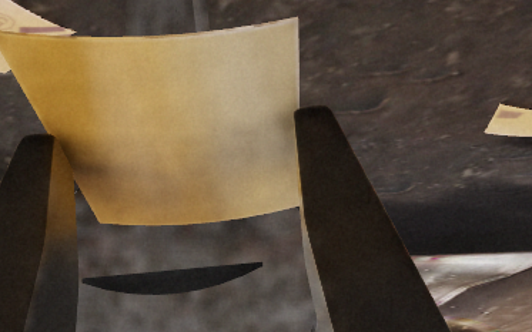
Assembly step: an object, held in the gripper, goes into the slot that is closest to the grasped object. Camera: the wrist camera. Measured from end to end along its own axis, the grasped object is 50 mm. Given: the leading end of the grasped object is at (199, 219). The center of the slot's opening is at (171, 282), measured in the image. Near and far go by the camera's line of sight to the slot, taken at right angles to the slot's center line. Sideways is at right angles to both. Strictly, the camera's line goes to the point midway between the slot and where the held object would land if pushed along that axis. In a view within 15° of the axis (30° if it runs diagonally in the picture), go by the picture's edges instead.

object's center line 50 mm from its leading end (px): (116, 20)
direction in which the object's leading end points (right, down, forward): [0.24, 0.37, 0.90]
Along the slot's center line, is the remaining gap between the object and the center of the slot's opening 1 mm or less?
no
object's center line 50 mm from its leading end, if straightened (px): (118, 32)
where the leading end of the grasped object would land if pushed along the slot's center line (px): (228, 286)
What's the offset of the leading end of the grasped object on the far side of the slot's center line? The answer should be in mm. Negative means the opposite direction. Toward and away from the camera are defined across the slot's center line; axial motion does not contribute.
-5.3
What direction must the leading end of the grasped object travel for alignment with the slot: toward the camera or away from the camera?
away
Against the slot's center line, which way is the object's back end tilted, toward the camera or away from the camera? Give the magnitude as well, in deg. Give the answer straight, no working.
away, 1.5°
